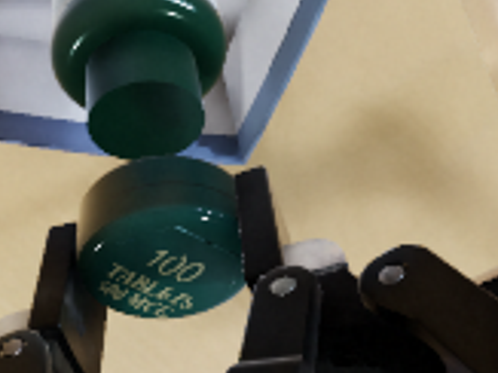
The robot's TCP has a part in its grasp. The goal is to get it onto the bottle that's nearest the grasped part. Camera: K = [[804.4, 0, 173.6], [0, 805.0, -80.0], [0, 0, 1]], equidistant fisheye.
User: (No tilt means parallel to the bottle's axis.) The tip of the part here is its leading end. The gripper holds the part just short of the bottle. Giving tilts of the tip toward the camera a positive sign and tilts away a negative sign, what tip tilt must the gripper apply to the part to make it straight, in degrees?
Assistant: +5°

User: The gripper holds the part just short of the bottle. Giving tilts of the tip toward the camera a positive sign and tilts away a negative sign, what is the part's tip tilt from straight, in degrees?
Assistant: -5°

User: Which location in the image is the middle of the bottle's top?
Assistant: [146, 123]

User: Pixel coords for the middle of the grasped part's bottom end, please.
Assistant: [163, 213]

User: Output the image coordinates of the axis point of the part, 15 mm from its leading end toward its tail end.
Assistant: [168, 262]

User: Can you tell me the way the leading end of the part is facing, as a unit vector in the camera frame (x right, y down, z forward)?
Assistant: [-0.09, -0.46, 0.89]

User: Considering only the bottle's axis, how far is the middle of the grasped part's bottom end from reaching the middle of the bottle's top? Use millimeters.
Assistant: 30.3 mm

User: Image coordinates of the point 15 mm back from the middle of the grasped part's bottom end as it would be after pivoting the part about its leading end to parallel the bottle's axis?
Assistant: [169, 266]

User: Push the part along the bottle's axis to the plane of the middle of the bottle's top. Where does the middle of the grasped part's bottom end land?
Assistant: [152, 120]

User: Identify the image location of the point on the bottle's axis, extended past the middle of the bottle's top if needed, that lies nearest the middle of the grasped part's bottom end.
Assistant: [156, 216]
